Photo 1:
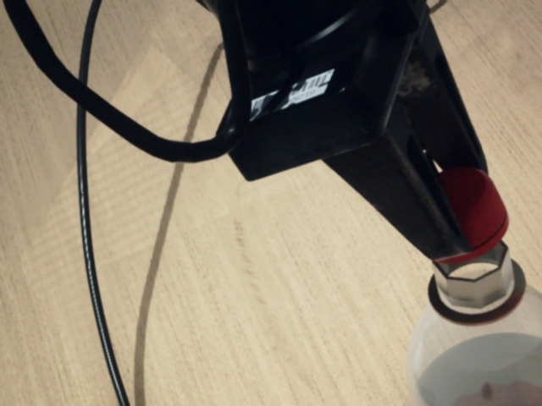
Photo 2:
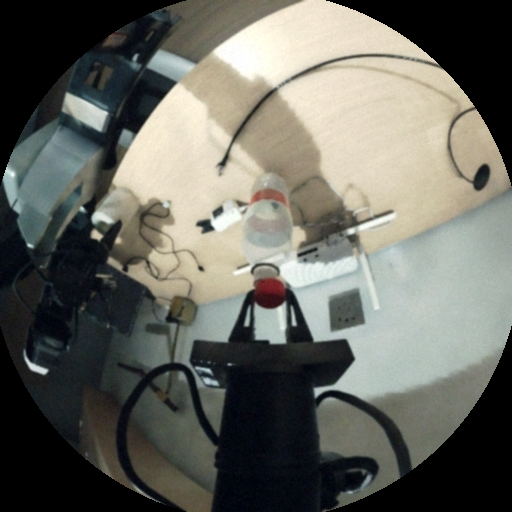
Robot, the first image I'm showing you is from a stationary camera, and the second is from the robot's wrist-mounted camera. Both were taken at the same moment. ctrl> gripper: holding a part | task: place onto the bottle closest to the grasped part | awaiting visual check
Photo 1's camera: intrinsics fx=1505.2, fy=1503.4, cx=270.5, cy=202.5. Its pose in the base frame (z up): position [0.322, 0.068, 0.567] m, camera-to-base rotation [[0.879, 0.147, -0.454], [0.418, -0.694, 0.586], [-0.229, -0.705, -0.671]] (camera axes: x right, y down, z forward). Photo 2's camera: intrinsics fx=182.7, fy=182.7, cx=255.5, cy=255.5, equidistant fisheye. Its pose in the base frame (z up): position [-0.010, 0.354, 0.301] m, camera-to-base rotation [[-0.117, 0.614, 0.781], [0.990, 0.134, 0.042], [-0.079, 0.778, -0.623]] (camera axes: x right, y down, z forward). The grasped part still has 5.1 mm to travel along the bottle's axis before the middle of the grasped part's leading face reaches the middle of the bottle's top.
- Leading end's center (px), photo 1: [464, 231]
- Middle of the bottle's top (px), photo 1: [469, 254]
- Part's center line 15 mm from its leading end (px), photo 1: [449, 198]
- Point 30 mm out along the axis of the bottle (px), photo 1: [456, 190]
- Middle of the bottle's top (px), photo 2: [264, 284]
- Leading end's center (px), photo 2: [269, 288]
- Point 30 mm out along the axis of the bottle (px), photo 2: [263, 311]
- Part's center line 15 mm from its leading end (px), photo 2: [270, 299]
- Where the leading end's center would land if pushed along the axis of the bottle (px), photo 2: [270, 283]
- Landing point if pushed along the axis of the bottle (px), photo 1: [466, 242]
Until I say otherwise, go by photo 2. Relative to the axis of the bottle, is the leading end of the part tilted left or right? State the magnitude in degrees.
Left, 3 degrees
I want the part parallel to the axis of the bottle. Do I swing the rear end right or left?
Left
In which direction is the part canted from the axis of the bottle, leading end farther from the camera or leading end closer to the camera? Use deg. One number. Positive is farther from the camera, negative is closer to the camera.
12
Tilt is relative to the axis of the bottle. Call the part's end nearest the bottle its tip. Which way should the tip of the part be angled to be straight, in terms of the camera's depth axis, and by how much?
Toward the camera, 12°
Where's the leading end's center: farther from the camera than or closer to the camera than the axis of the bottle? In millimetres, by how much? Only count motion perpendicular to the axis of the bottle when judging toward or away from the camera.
Closer, 2.1 mm
